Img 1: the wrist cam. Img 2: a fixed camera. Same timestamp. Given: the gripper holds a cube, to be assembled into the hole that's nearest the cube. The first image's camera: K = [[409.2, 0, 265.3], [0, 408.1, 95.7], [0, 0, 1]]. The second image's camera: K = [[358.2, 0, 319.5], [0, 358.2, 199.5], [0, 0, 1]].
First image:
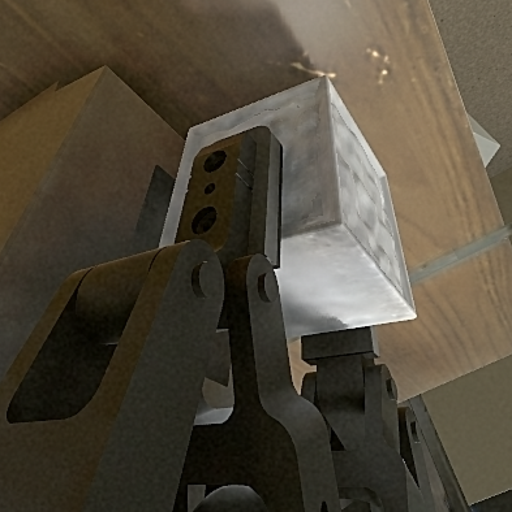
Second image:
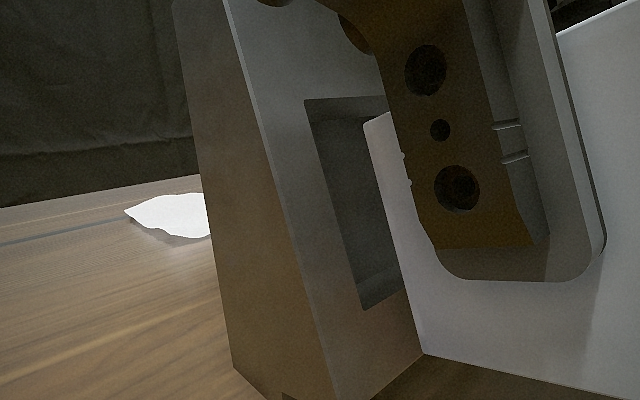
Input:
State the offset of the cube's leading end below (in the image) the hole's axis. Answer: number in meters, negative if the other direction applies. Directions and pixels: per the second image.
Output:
0.0101
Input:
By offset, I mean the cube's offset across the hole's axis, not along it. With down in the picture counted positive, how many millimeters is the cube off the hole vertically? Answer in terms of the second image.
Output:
10.1 mm
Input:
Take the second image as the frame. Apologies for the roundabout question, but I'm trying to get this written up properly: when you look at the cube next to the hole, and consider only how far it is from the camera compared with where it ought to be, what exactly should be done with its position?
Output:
Move it closer to the camera
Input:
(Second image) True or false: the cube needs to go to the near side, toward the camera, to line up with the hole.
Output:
True
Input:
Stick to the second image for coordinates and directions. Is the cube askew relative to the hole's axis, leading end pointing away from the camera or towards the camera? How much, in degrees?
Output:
away, 1 degree
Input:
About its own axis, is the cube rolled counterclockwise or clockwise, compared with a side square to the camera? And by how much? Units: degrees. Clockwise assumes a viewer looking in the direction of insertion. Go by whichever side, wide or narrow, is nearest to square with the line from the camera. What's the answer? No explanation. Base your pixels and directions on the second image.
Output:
counterclockwise, 8 degrees
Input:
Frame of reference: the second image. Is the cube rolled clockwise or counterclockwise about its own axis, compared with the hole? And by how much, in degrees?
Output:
clockwise, 1 degree
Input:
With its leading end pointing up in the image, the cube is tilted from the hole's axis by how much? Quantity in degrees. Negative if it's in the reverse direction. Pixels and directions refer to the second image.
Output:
1
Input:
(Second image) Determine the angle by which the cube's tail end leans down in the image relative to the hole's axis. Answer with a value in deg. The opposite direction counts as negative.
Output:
1
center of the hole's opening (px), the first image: (191, 272)
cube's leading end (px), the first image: (222, 232)
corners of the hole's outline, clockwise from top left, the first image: (156, 163), (243, 237), (228, 387), (102, 330)
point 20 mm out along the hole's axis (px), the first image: (241, 260)
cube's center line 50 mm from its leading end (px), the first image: (364, 194)
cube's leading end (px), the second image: (457, 210)
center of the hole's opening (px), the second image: (404, 183)
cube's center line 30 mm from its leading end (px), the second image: (596, 189)
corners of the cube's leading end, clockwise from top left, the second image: (358, 124), (482, 110), (526, 271), (421, 354)
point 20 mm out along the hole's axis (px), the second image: (469, 166)
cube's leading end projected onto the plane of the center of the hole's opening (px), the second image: (418, 217)
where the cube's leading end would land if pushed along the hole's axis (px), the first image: (193, 240)
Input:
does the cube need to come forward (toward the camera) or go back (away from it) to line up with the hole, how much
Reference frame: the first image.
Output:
forward, 3.8 mm
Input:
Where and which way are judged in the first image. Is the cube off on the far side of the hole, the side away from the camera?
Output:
Yes
